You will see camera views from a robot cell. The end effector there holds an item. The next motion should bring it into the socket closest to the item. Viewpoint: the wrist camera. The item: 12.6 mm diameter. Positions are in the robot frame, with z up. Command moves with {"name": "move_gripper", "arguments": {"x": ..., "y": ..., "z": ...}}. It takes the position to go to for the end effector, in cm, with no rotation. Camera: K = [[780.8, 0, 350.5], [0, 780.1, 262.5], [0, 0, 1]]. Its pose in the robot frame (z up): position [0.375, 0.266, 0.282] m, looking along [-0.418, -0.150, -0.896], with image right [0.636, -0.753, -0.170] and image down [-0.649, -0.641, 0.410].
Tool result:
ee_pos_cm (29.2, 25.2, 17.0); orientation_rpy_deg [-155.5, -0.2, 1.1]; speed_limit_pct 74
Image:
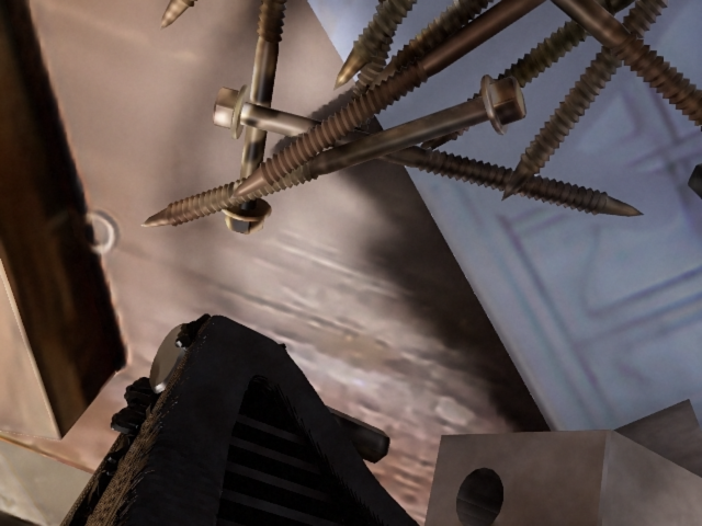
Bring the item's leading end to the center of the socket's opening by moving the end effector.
{"name": "move_gripper", "arguments": {"x": 28.9, "y": 22.4, "z": 15.8}}

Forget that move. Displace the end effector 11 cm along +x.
{"name": "move_gripper", "arguments": {"x": 40.2, "y": 25.2, "z": 17.0}}
